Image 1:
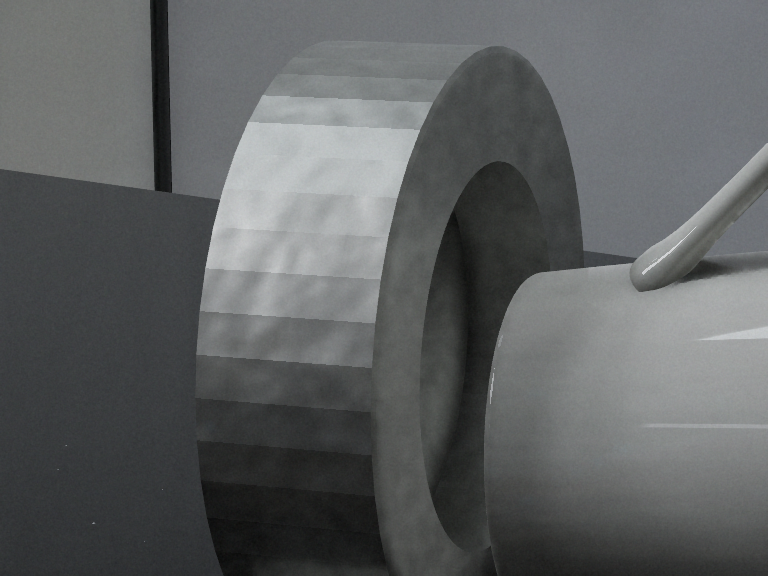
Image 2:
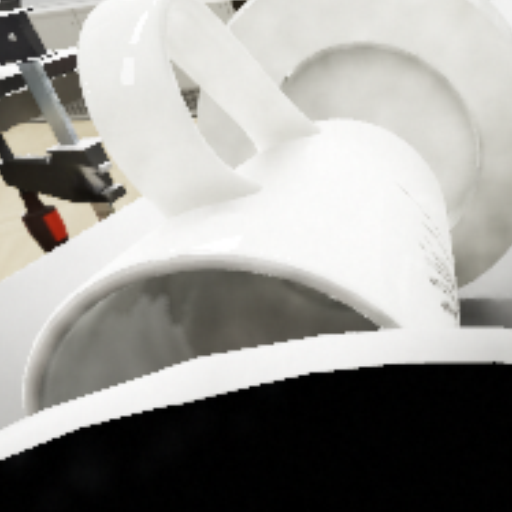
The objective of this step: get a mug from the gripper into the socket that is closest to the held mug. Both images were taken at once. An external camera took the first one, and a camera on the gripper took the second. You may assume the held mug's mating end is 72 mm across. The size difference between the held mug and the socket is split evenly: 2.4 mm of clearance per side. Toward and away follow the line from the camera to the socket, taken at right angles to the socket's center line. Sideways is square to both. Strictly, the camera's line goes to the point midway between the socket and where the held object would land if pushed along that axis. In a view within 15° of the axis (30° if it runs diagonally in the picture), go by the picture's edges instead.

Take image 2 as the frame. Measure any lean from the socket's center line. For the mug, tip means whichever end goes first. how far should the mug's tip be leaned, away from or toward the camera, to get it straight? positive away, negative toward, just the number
-4°
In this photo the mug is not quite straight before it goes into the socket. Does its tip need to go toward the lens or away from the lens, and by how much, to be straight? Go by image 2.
Toward the lens, 4°
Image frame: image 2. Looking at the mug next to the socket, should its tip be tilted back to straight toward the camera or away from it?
Its tip should be tilted back toward the camera.
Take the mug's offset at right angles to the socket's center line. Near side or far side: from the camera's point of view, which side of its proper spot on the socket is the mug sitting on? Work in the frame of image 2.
Far side
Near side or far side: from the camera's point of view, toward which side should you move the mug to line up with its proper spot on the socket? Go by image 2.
Near side
